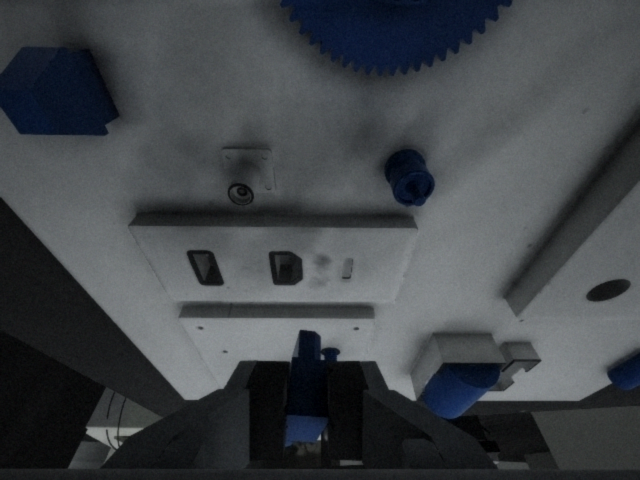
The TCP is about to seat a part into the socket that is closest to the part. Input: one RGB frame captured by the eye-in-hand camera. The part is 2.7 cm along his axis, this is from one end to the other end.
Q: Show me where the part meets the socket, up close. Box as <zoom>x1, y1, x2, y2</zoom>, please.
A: <zoom>160, 180, 460, 480</zoom>
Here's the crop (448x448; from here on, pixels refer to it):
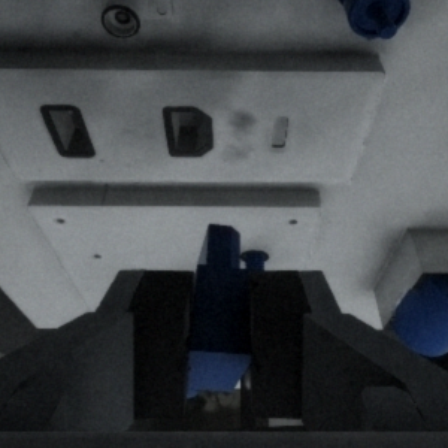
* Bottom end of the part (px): (218, 245)
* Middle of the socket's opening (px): (189, 133)
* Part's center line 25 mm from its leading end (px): (214, 361)
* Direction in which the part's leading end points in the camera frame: [0.00, -0.63, 0.78]
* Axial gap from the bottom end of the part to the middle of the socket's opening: 35 mm
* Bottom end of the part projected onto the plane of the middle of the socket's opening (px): (222, 138)
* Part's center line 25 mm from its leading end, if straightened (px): (214, 364)
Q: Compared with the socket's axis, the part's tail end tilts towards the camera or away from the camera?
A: Towards
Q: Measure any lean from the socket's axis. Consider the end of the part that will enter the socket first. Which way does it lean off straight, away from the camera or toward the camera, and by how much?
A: Away from the camera, 3.3°
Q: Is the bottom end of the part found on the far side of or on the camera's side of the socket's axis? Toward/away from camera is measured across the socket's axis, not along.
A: Far side
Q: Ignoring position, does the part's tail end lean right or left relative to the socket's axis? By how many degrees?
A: Left, 0.3°
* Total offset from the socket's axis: 10 mm
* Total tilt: 3.3°
